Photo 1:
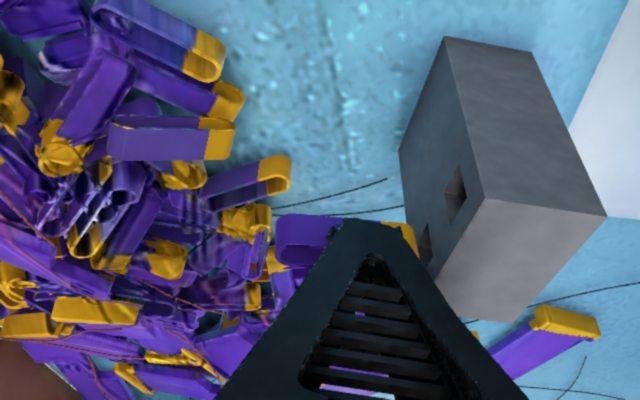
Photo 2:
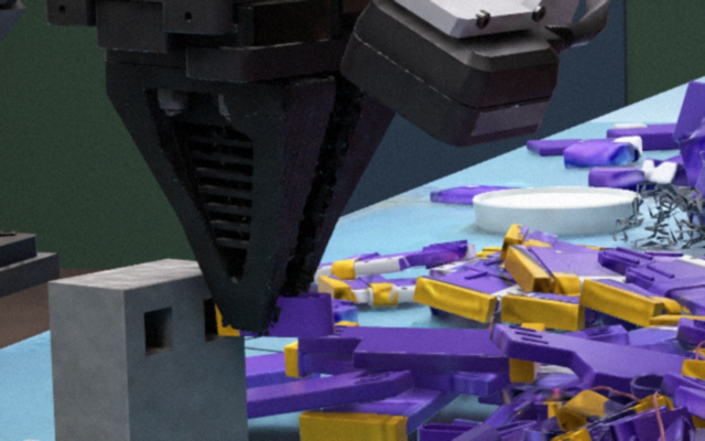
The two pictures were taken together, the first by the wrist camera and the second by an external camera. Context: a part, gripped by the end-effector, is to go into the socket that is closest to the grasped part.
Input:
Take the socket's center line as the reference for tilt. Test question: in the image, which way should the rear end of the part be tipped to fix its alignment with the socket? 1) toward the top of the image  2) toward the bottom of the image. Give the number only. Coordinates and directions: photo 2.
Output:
2

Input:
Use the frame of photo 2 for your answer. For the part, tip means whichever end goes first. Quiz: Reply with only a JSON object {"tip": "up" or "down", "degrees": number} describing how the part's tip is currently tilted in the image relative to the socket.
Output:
{"tip": "down", "degrees": 4}

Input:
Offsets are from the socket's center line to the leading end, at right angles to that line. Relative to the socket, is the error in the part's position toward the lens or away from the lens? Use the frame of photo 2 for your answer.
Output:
Toward the lens

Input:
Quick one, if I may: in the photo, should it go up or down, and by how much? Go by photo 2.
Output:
Down, 1.4 mm
